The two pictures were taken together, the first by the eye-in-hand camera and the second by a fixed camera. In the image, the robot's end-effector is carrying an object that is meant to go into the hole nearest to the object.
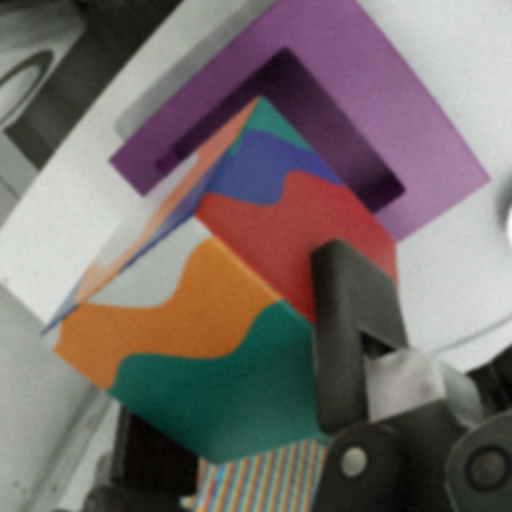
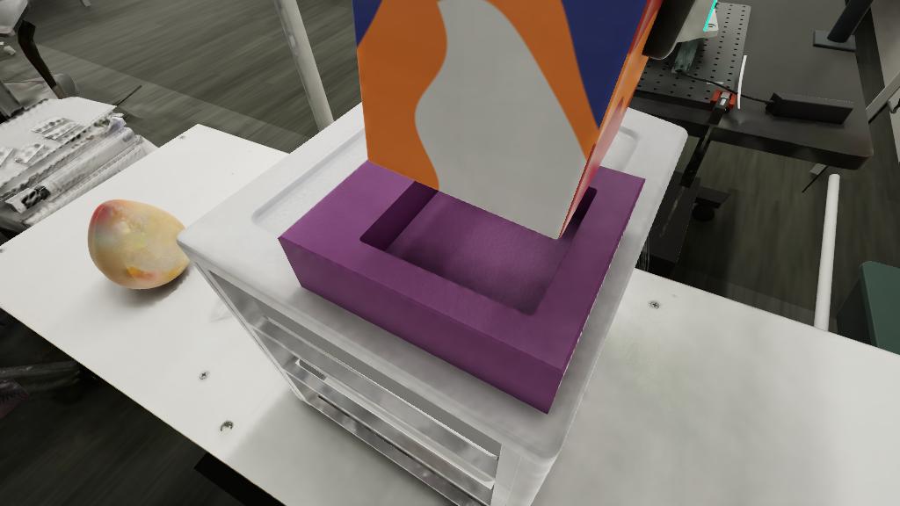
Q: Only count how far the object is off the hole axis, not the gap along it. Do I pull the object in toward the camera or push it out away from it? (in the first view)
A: Pull it in toward the camera, 4.2 mm.
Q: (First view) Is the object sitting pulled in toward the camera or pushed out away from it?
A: Pushed out away from the camera, 4.2 mm.
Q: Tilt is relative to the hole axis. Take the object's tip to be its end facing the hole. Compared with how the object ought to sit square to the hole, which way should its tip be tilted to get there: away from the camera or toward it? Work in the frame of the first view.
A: Away from the camera
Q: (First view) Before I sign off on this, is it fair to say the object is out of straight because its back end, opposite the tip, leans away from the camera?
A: Yes
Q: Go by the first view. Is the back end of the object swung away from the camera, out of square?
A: Yes
